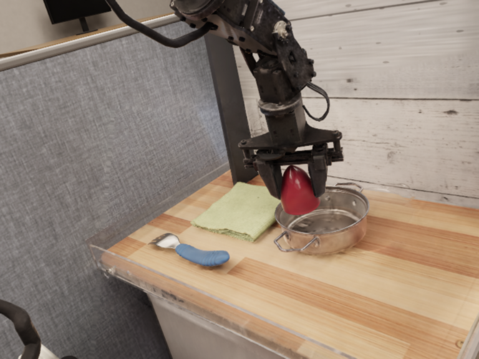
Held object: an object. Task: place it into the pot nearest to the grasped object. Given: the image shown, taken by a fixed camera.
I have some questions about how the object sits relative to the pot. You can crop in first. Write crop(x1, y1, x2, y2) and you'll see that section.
crop(180, 100, 390, 310)
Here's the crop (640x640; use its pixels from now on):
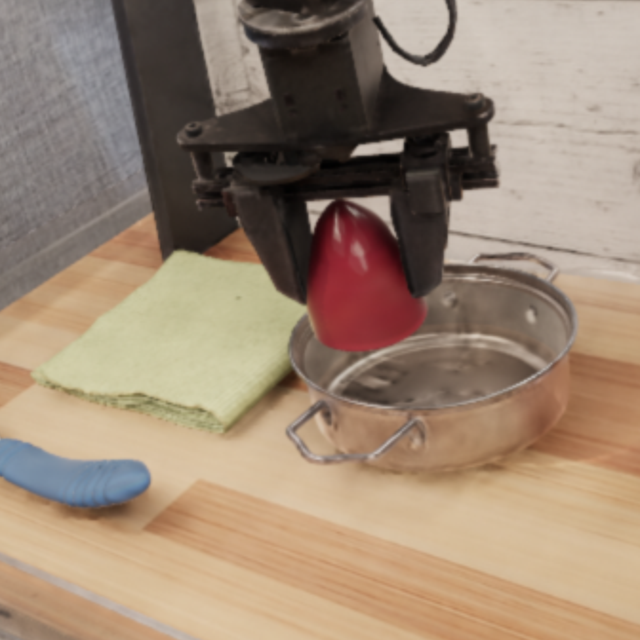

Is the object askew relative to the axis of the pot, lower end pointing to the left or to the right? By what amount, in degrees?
1° right

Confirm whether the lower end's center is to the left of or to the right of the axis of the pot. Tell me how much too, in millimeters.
19.1 mm left

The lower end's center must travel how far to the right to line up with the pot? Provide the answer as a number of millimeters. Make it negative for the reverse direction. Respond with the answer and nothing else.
19.1

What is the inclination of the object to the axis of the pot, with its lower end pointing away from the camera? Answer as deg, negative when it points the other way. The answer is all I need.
5

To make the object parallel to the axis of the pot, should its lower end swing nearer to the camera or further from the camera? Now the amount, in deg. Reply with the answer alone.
5° nearer

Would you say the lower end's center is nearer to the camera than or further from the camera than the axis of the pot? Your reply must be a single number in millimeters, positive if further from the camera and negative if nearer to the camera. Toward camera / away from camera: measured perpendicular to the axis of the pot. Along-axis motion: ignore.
9.8

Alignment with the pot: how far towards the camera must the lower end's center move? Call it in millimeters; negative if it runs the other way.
9.8
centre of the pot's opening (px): (427, 330)
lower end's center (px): (369, 318)
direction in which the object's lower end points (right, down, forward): [0.23, 0.85, 0.47]
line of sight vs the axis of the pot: 60°
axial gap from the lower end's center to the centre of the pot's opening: 2.4 mm
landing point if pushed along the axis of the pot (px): (370, 324)
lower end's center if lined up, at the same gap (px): (427, 324)
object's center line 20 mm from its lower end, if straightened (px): (360, 267)
